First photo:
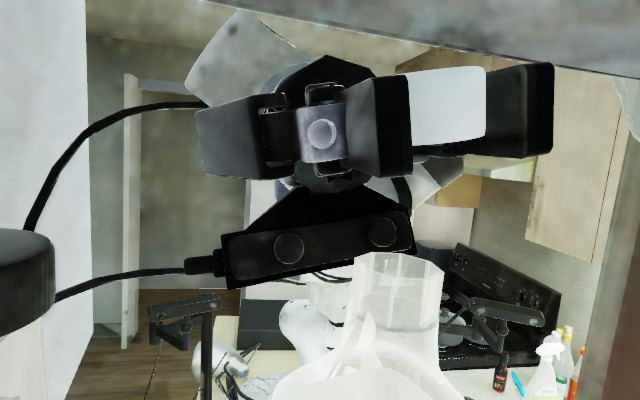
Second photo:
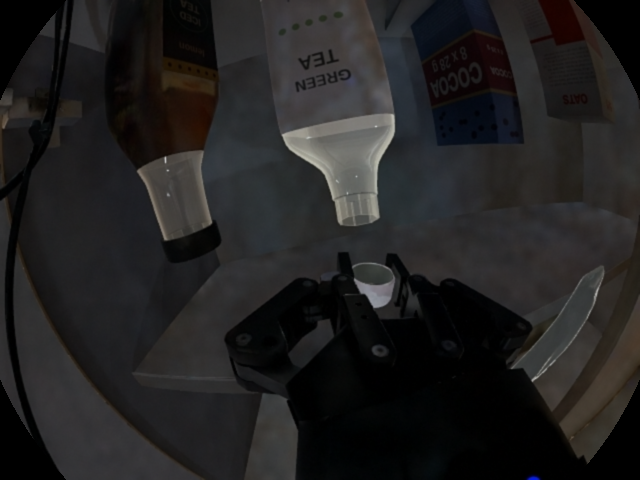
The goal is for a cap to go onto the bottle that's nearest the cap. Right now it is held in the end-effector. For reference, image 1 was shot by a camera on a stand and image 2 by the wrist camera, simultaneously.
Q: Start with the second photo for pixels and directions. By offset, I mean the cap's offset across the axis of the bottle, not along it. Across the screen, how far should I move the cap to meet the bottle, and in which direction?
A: 5 mm to the left
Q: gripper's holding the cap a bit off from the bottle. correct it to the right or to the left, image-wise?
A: to the left
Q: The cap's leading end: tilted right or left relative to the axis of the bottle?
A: right
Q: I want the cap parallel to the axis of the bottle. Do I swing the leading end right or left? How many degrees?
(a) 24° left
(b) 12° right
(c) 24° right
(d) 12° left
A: d
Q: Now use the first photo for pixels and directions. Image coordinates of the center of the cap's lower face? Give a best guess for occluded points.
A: (425, 138)
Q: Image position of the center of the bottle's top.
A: (398, 264)
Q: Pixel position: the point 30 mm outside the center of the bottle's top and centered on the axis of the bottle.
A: (410, 158)
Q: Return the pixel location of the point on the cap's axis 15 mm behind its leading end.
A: (423, 81)
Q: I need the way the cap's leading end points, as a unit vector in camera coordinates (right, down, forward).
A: [0.11, 0.96, 0.24]
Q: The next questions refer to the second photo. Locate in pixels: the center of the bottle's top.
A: (358, 219)
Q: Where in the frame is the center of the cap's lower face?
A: (372, 273)
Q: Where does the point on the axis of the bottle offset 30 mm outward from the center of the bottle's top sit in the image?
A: (364, 265)
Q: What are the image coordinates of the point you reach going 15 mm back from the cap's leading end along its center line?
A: (369, 292)
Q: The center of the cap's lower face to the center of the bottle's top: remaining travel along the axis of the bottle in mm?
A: 36 mm
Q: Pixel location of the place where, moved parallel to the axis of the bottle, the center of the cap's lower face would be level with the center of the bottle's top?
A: (366, 219)
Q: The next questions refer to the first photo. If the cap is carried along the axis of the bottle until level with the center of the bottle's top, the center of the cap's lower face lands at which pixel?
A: (410, 262)
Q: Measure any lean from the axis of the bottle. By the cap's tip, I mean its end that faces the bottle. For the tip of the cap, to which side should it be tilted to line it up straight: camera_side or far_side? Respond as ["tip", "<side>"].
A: ["tip", "camera_side"]
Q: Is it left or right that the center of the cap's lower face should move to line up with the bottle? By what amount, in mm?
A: left, 3 mm
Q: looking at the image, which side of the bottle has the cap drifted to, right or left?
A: right
